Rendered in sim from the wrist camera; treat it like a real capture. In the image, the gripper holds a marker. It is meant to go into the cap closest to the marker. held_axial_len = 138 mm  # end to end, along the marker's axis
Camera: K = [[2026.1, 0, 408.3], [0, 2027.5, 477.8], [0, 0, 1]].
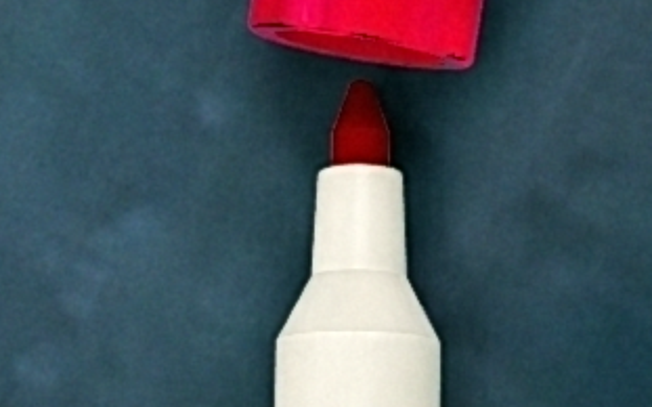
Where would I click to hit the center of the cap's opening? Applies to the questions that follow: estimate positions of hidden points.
(360, 48)
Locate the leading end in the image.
(361, 82)
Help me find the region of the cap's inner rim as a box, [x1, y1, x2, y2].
[275, 30, 445, 64]
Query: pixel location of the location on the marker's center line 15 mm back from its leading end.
(359, 277)
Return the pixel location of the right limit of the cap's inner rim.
(445, 62)
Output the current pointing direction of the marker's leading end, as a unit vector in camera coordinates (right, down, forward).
[0.01, -1.00, 0.07]
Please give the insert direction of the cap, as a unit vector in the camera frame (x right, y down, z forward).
[0.16, -0.98, -0.10]
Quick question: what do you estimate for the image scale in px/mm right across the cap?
13.5
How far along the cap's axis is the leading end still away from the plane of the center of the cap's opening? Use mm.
2.1 mm
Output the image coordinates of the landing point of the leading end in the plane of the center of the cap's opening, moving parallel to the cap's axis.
(365, 54)
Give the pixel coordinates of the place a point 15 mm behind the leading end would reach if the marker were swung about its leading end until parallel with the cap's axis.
(330, 277)
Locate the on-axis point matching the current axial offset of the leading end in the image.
(355, 77)
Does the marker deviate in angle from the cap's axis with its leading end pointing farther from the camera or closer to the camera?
Farther
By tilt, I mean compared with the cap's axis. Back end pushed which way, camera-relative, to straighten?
Away from the camera.
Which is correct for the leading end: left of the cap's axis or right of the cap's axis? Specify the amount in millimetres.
0.5 mm right
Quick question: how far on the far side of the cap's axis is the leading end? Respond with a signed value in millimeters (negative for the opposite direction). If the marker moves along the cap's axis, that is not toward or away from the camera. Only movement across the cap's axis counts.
3.7
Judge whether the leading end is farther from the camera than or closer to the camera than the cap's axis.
Farther
